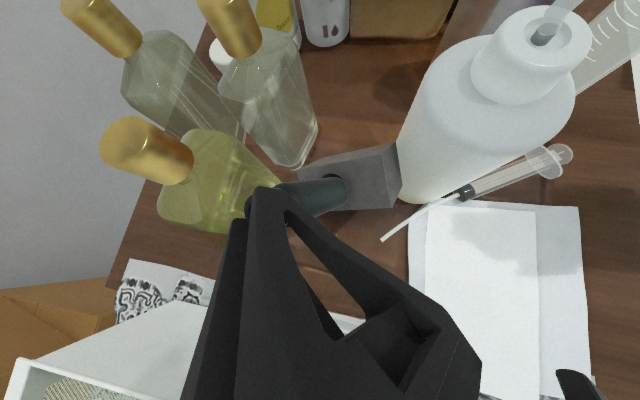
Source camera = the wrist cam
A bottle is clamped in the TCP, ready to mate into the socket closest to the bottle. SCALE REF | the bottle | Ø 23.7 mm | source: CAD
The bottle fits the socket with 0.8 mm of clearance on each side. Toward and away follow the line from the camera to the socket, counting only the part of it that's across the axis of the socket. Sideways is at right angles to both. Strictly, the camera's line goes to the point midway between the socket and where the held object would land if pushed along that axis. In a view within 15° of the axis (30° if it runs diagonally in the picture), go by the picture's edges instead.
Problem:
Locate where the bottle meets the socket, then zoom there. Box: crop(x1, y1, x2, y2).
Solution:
crop(270, 150, 390, 270)
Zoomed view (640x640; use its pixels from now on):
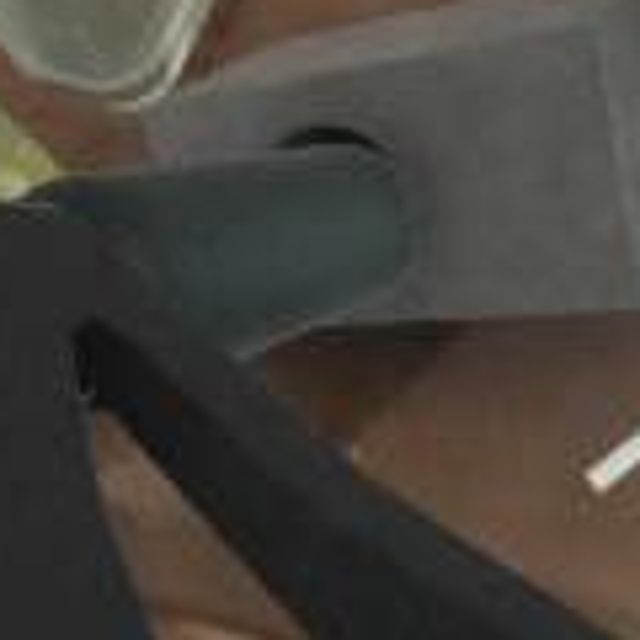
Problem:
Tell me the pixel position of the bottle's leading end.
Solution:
[347, 225]
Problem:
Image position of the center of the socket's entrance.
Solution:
[331, 207]
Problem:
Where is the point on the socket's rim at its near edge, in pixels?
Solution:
[389, 158]
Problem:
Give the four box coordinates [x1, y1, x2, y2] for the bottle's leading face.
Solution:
[277, 145, 422, 303]
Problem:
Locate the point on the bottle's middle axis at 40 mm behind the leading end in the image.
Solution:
[199, 264]
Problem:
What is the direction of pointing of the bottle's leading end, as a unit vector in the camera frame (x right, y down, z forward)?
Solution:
[0.49, -0.14, 0.86]
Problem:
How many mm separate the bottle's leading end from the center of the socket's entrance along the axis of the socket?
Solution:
2.6 mm
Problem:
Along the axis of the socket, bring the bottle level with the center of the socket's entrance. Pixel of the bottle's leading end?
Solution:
[354, 219]
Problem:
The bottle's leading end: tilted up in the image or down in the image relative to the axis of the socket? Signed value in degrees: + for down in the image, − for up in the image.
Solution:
11
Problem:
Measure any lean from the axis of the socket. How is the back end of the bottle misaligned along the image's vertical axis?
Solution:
Tilted up
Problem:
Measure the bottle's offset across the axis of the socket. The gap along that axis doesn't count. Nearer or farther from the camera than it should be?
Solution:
nearer
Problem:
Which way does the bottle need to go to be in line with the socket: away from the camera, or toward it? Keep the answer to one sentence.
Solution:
It needs to go away from the camera.
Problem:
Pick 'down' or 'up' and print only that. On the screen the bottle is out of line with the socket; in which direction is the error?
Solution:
down
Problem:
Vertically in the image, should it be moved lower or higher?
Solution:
Higher
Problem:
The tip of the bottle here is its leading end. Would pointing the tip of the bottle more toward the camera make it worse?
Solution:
No
